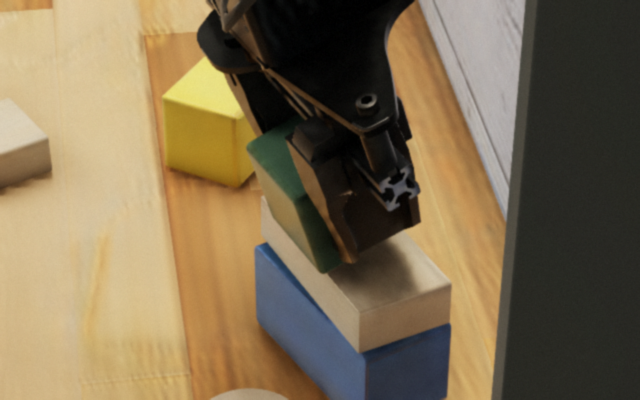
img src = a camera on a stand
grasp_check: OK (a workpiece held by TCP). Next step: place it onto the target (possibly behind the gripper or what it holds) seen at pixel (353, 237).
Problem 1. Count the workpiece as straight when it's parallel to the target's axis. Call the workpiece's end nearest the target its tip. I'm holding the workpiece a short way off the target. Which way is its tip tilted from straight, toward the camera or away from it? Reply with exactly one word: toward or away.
away

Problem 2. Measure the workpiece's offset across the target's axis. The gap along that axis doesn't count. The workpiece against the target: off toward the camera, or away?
toward the camera

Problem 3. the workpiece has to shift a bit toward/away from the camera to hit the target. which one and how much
away, 1.6 mm

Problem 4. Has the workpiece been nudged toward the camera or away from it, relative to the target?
Toward it

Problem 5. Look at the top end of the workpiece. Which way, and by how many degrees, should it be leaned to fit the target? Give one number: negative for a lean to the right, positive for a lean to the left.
-15.2°

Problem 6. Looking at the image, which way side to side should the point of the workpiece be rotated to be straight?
Left

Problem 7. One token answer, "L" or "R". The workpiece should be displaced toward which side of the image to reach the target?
R

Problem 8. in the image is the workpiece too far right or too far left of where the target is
too far left
